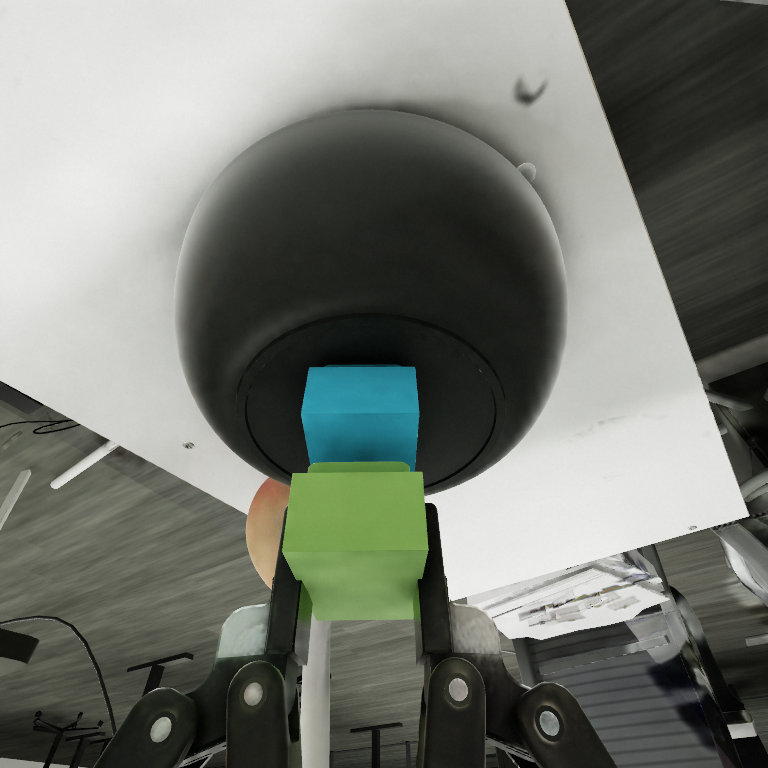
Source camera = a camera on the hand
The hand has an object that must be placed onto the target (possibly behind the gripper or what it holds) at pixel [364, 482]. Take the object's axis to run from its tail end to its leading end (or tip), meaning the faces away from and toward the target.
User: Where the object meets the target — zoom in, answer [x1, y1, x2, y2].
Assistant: [200, 320, 500, 620]
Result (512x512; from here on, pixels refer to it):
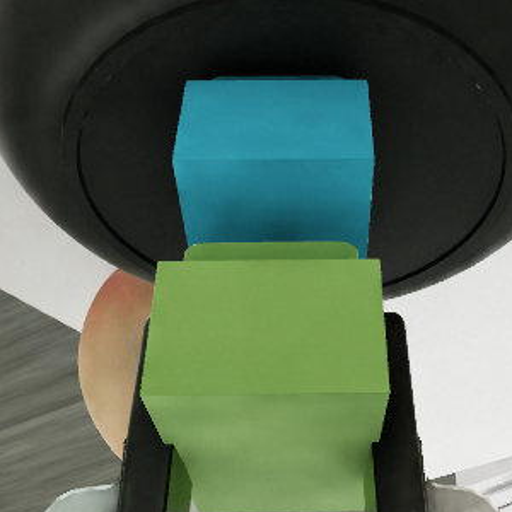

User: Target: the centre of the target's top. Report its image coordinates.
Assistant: [280, 277]

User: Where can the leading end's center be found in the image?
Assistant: [277, 323]

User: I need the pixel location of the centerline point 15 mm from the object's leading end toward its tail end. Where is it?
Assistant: [276, 408]

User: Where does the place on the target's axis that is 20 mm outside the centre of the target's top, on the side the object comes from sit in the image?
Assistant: [277, 378]

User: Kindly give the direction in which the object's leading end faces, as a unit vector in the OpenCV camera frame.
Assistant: [-0.01, -0.77, 0.64]

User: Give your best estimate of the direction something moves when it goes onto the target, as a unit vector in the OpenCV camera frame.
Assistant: [-0.01, -0.68, 0.73]

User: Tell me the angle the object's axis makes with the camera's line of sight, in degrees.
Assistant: 66

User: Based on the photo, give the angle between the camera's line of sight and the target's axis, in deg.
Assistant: 56

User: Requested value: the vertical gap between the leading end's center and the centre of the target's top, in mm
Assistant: 8.5

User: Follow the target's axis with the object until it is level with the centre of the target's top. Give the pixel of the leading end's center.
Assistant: [278, 283]

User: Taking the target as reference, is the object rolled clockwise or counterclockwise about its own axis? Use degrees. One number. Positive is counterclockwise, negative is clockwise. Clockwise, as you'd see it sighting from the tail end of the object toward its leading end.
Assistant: 0

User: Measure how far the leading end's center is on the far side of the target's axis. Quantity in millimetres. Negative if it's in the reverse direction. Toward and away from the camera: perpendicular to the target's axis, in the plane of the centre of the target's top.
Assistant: 1.8

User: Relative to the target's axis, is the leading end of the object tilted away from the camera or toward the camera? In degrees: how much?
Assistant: 7 deg toward

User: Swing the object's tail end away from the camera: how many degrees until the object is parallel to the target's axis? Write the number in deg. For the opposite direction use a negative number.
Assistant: -7

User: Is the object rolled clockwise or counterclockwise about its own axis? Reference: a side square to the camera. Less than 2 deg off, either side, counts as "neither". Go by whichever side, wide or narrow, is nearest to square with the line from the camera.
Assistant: counterclockwise

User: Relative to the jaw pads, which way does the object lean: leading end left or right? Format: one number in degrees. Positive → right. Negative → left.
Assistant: 0

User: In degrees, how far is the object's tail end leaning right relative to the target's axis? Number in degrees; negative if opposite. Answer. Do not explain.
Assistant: 1
